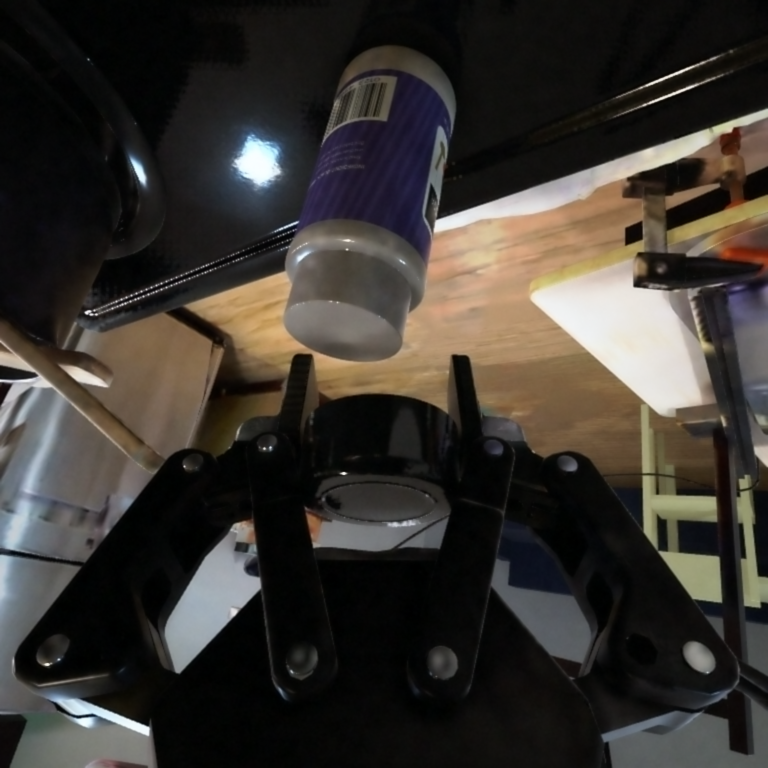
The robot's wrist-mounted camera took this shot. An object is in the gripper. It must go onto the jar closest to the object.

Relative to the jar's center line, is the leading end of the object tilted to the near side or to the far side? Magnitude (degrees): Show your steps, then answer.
If it were straight, the object would be seen about 73° from end-on
It's seen about 63° from end-on
Its tail end leans 73 - 63 = 10° to the near side, so its leading end points to the far side
Final answer: 10 degrees to the far side

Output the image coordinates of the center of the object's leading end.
(381, 432)

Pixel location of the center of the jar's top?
(342, 335)

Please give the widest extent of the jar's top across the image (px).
123

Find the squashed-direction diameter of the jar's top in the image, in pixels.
55

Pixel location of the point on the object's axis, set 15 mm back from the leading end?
(379, 480)

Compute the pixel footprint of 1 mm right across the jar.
3.1

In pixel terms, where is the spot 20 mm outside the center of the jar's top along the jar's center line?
(329, 392)

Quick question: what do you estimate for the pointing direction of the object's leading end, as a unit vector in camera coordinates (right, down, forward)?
[0.03, -0.84, 0.54]

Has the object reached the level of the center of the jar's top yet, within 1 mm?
no

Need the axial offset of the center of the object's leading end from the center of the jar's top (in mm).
29.8

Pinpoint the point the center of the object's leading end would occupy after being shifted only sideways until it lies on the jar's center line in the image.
(322, 422)

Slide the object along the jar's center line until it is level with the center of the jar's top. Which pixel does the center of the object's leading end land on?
(397, 343)
